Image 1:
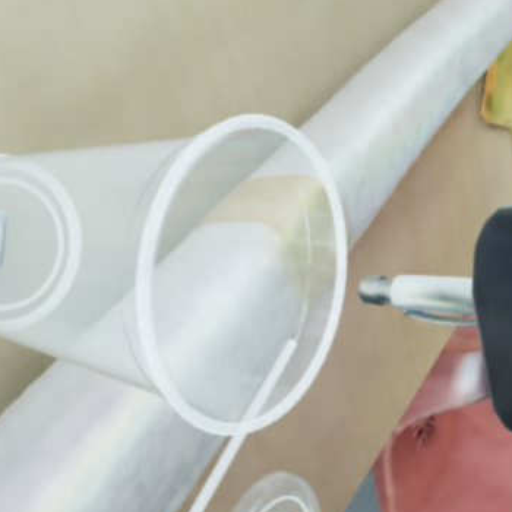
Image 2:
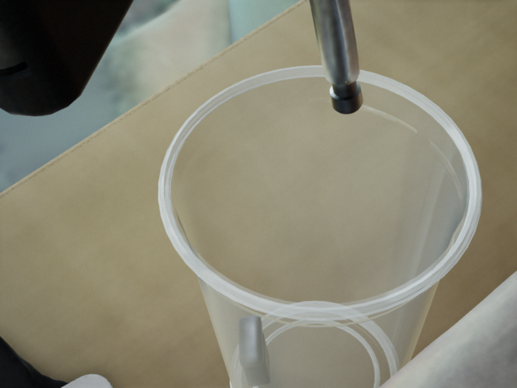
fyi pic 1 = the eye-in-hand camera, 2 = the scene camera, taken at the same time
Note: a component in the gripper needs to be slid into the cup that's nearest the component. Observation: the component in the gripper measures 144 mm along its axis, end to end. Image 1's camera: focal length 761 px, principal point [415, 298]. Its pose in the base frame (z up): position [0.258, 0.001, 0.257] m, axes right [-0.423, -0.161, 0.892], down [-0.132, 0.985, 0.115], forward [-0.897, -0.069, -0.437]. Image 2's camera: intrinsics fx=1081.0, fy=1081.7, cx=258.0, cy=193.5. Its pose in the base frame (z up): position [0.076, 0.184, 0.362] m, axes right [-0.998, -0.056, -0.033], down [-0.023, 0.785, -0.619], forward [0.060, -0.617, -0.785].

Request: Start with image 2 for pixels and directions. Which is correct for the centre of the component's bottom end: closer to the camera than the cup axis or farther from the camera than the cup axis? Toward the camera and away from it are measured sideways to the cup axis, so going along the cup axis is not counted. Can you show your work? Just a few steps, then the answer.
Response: Image 2: leading end at [347, 104], cup at [319, 178]
Image 1: leading end at [366, 289], cup at [265, 278]
Let g be the gap along the axis, d the offset away from image 2's camera, and s the offset to the right in image 2
s ≈ 7.3 mm
In image 2 it looks 19.7 mm out along the axis: 0.63 g + 0.78 d - 0.01 s = 19.7
In image 1 it looks -0.4 mm across the axis (down is positive): -1.0 d + 0.09 s = -0.4
Solving: g = 30.1 mm, d = 1.1 mm
Answer: Farther
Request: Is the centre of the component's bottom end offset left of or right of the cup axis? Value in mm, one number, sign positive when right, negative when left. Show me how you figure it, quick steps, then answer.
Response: Leading end at [347, 104], cup at [319, 178]
Gap along the axis ≈ 30.2 mm
Pushed straight in, it lands at [344, 176]
Its miss has a component of 25.3 px right
Scale that way ≈ 3.47 px/mm
Offset = 25.3 / 3.47 = 7.3 mm
Answer: 7.3
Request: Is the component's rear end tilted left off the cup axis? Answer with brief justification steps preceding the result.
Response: Leading end at [347, 104]
20 mm back along its center line: [337, 48]
If it were straight, that would be at [350, 50]
The difference has a component of 12.5 px left
At about 3.96 px/mm, that's 12.5 / 3.96 = 3.2 mm
Its rear end leans asin(3.2 / 20) = 9° that way, so its leading end points right
Answer: Yes
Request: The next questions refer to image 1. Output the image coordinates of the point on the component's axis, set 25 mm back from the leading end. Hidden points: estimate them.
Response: [439, 294]
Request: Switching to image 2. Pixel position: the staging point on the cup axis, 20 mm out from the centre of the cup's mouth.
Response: [320, 132]
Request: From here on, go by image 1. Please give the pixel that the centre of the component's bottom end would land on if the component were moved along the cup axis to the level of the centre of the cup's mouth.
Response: [280, 278]
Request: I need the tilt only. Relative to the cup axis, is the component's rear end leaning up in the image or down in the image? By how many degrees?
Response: Up, 3 deg
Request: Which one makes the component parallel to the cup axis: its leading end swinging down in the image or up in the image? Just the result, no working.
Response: Up
